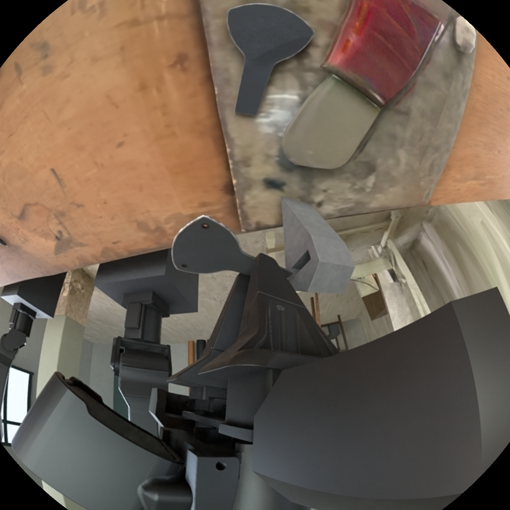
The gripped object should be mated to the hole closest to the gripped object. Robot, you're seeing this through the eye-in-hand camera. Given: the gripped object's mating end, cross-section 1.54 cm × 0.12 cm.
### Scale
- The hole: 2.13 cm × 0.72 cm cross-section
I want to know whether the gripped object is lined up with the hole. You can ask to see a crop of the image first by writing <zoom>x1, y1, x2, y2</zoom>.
<zoom>210, 190, 370, 350</zoom>
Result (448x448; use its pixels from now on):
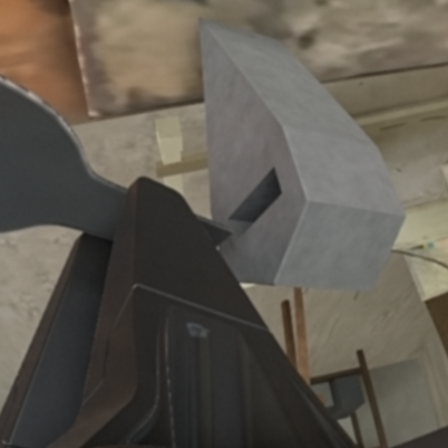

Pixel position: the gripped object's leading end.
[215, 246]

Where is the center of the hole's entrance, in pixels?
[253, 207]

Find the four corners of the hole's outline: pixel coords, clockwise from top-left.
[274, 166], [282, 193], [233, 244], [227, 219]

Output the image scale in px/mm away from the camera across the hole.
2.4

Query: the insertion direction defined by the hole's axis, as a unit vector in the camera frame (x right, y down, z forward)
[0.92, 0.14, 0.36]

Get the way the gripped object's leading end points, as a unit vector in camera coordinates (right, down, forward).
[0.87, 0.30, 0.40]

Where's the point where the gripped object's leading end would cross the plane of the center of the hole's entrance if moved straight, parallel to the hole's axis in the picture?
[233, 248]

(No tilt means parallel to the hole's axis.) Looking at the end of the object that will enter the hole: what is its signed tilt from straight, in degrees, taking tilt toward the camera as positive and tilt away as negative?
-3.6°

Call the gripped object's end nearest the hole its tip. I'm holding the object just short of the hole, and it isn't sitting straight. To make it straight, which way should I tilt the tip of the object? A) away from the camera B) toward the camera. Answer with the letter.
B

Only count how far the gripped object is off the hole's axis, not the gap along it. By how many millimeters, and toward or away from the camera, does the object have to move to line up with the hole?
6 mm toward the camera.

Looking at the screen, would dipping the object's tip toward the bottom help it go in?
No

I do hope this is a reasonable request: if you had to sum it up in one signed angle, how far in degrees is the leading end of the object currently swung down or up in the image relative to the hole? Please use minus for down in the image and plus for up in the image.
-9.4°
